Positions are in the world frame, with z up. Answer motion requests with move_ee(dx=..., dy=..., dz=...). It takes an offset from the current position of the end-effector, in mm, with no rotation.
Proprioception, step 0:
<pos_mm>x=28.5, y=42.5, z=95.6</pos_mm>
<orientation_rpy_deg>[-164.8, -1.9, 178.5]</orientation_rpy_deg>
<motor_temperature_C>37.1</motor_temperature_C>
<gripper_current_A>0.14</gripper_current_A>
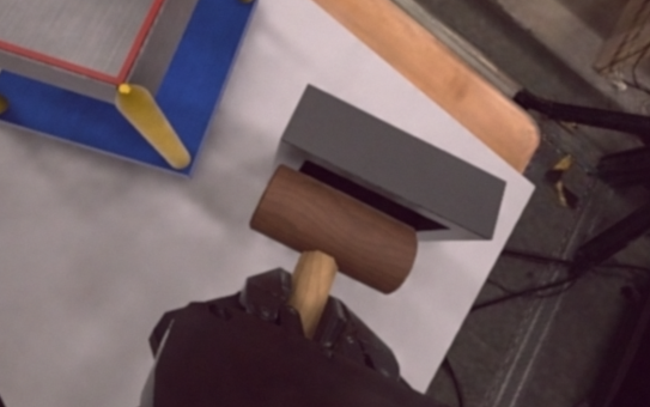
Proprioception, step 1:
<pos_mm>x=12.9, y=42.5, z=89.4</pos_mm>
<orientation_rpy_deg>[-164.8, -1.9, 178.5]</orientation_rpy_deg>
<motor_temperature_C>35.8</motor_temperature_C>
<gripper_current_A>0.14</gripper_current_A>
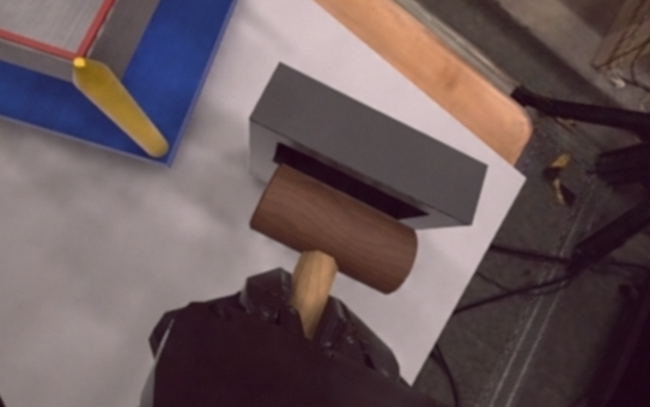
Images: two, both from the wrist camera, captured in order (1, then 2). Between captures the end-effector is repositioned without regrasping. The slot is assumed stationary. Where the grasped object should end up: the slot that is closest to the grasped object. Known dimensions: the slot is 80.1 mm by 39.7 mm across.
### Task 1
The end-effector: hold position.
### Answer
move_ee(dx=0.0, dy=0.0, dz=0.0)

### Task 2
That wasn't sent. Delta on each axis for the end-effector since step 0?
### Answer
x=-15.6, y=0.0, z=-6.2

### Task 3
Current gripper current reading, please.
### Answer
0.14 A

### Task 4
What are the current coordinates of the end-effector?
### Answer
x=12.9, y=42.5, z=89.4
